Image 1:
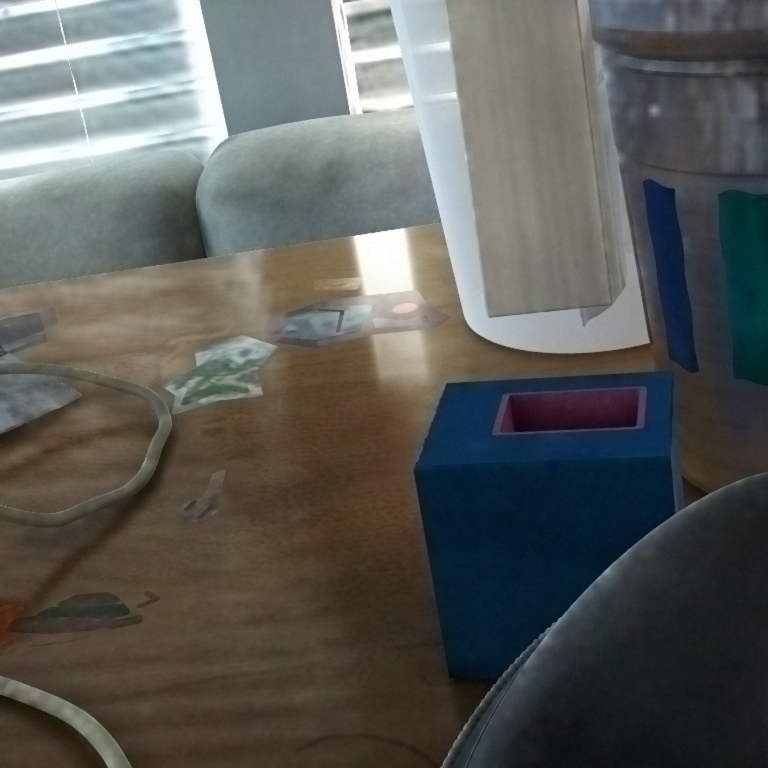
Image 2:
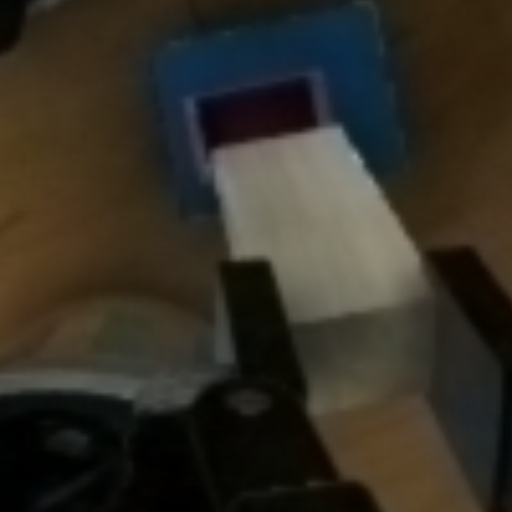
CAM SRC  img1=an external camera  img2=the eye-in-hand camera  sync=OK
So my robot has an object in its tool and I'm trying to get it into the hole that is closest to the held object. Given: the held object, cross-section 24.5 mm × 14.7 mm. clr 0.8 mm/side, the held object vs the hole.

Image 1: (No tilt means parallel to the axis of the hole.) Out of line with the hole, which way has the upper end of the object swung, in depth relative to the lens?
Away from the lens

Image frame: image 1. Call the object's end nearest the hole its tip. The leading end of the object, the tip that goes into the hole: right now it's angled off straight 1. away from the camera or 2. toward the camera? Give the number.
2

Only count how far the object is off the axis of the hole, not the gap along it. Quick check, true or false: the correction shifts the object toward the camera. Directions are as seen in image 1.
True
